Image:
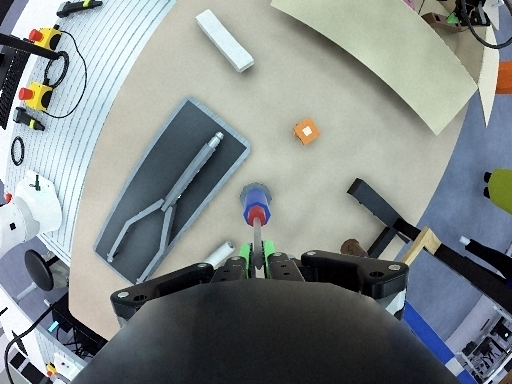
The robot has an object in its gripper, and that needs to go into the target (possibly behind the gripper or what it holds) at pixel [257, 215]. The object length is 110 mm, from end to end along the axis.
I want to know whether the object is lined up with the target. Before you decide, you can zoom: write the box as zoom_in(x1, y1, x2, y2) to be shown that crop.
zoom_in(210, 170, 310, 270)
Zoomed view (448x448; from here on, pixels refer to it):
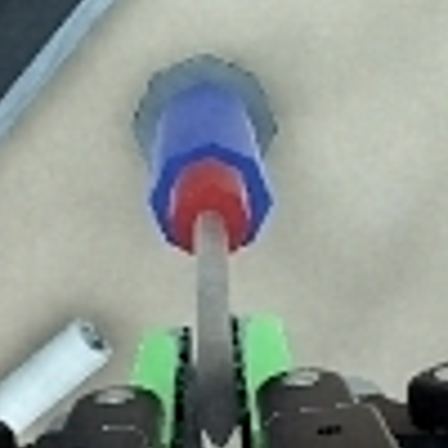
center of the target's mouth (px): [210, 202]
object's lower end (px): [208, 193]
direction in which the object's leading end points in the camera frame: [-0.01, -0.26, 0.97]
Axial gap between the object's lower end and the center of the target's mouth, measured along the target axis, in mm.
Hard to tell from this far: about 0 to 16 mm. A closer look would settle it.
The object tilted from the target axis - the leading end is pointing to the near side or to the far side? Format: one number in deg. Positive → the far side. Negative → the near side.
-2
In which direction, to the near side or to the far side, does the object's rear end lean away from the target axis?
far side
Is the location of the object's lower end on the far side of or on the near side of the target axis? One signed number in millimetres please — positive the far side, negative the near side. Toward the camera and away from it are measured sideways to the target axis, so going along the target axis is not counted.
-4
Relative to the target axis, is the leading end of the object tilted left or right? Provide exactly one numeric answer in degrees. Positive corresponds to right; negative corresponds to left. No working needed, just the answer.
1
